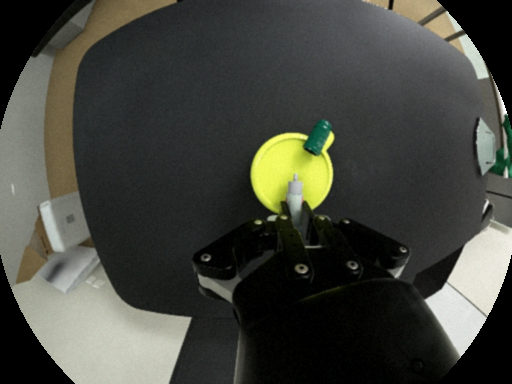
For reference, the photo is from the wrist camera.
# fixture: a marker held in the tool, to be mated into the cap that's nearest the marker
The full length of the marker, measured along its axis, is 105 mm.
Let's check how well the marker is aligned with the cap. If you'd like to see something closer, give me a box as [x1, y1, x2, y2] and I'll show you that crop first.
[240, 140, 350, 250]
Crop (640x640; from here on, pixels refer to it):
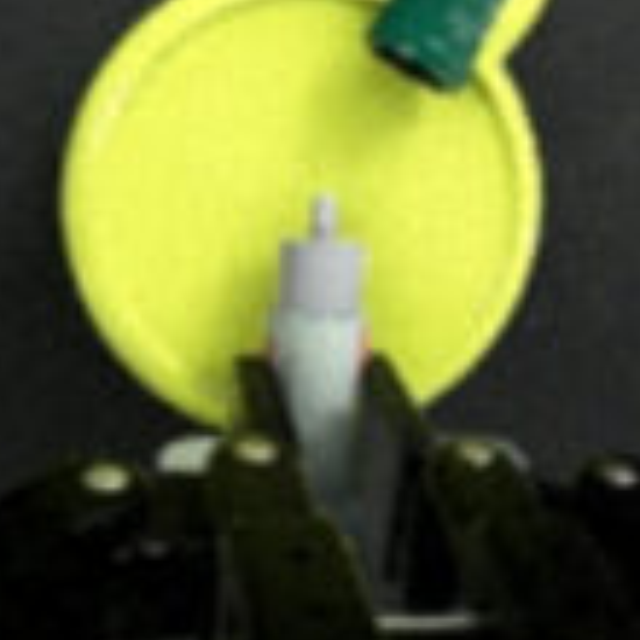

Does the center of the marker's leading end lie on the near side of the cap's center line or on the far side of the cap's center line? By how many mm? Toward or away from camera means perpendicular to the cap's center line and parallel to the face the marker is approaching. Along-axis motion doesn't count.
Unclear from this view: probably between 10.0 mm to the near side and 14.0 mm to the far side. A closer look or another angle would help.

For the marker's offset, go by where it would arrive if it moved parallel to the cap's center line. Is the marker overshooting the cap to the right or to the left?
left

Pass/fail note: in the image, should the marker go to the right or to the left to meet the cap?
To the right

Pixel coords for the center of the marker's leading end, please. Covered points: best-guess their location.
(325, 192)

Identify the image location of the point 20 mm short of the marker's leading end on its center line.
(319, 319)

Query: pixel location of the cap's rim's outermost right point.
(449, 92)

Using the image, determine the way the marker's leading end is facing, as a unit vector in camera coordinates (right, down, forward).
[0.03, -0.99, -0.13]

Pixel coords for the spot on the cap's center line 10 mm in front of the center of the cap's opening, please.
(379, 121)

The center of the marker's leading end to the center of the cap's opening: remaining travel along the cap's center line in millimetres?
24.6 mm

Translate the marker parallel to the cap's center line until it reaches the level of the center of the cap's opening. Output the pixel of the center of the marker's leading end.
(400, 58)
